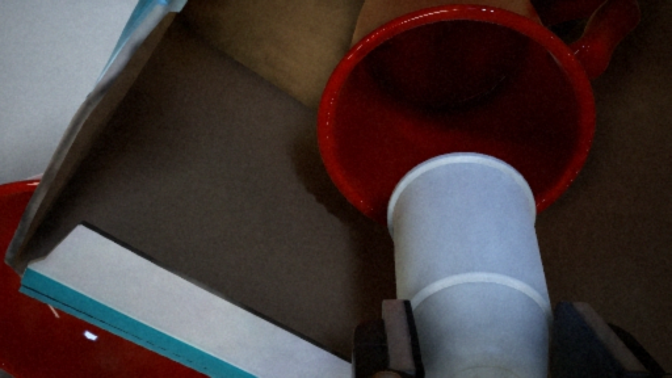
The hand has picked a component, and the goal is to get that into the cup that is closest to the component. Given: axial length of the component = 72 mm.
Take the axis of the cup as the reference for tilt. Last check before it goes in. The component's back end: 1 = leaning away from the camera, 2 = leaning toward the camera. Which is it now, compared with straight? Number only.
2

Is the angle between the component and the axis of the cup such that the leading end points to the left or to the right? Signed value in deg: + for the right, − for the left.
-1

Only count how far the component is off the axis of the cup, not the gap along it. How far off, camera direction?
13 mm too far from the camera.

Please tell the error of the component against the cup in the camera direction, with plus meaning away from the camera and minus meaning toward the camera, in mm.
+13 mm

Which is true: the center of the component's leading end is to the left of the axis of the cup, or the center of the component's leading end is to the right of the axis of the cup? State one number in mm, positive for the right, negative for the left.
0

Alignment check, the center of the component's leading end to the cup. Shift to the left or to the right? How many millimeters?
0 mm

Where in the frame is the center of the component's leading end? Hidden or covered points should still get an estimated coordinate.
[459, 212]

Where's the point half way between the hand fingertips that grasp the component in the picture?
[479, 334]

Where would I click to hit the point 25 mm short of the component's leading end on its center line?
[466, 263]

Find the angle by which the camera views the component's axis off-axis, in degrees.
35°

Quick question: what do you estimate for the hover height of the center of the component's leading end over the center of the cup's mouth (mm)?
23 mm

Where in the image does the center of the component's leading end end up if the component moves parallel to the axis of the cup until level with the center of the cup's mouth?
[456, 170]
